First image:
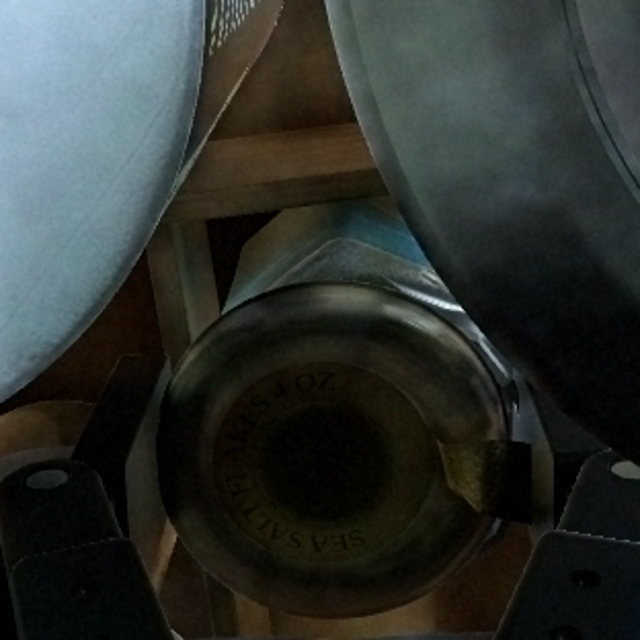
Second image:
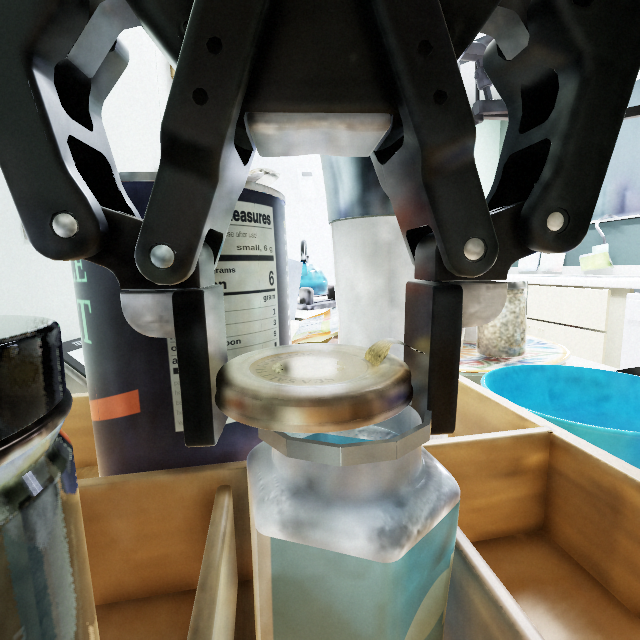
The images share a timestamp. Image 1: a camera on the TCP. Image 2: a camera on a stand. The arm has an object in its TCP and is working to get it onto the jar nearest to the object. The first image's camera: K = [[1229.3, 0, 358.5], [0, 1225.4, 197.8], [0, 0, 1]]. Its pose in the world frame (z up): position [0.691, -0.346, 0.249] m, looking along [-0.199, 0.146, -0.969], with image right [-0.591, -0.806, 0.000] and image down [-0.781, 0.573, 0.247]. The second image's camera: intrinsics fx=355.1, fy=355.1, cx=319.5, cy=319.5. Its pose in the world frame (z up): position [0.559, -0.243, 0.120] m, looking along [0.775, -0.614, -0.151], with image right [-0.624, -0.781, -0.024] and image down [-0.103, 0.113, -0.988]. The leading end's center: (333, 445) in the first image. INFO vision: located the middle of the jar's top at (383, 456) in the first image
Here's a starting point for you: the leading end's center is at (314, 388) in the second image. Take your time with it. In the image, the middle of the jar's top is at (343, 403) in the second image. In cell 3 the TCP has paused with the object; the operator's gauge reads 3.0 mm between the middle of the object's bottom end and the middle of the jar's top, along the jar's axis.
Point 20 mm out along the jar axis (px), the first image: (386, 526)
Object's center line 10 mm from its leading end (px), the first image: (332, 478)
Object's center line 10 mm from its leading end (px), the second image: (313, 351)
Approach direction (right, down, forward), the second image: [0.02, 0.99, 0.15]
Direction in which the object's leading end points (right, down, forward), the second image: [0.02, 0.99, 0.16]
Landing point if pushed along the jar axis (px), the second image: (314, 399)
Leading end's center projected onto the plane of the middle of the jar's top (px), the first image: (333, 436)
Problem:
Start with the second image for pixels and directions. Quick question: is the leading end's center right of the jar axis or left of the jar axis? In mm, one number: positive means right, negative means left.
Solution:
-7
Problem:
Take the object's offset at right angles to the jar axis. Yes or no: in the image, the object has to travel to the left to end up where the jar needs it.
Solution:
No
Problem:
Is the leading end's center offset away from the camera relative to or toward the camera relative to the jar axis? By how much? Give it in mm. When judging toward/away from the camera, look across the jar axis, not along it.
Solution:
3 mm away
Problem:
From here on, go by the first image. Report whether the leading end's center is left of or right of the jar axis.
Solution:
Left
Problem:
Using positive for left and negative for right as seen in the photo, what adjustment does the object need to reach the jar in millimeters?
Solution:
-7 mm
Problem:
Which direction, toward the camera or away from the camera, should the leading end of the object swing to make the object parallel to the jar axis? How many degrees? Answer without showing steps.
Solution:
0°
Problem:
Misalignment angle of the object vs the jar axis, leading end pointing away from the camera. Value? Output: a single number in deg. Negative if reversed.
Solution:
0
